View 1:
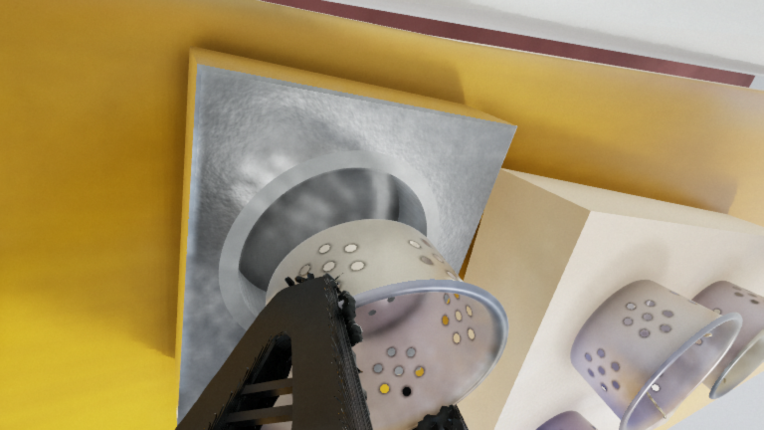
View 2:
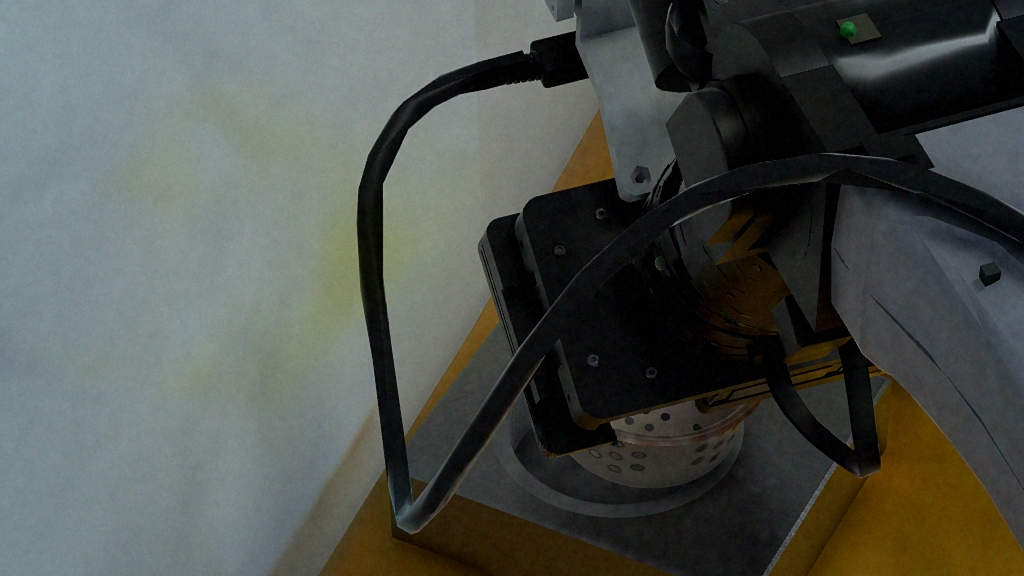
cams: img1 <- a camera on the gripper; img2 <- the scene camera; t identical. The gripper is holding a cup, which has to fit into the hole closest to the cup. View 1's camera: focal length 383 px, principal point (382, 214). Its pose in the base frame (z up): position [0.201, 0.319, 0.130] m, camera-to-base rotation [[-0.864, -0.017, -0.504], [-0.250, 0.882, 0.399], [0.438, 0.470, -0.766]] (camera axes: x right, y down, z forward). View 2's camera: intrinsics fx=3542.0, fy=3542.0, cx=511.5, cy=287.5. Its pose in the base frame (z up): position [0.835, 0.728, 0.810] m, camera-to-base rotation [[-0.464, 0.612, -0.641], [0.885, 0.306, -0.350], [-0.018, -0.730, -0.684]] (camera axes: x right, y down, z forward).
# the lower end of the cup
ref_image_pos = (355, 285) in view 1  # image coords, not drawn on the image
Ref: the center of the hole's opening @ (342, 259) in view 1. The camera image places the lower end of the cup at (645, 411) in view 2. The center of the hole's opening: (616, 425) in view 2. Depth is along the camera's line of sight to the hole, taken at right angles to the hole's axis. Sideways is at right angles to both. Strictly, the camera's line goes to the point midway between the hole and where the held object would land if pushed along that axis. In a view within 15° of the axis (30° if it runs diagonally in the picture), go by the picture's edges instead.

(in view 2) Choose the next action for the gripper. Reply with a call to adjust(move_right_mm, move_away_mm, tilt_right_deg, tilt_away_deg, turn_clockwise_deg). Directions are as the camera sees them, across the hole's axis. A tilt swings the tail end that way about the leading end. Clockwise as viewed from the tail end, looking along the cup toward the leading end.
adjust(-8.7, -0.9, -4, 9, 0)
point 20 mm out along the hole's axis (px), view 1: (366, 297)
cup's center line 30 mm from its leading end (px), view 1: (381, 361)
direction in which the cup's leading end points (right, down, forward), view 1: [-0.30, -0.58, 0.76]
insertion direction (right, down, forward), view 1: [-0.44, -0.47, 0.77]
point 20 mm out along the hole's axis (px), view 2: (617, 378)
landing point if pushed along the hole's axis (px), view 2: (645, 423)
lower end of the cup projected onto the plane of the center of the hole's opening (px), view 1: (350, 276)
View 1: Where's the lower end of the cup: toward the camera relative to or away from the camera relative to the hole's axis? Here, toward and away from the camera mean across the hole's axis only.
away
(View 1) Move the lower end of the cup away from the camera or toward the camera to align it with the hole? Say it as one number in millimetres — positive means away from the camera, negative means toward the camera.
-8.7
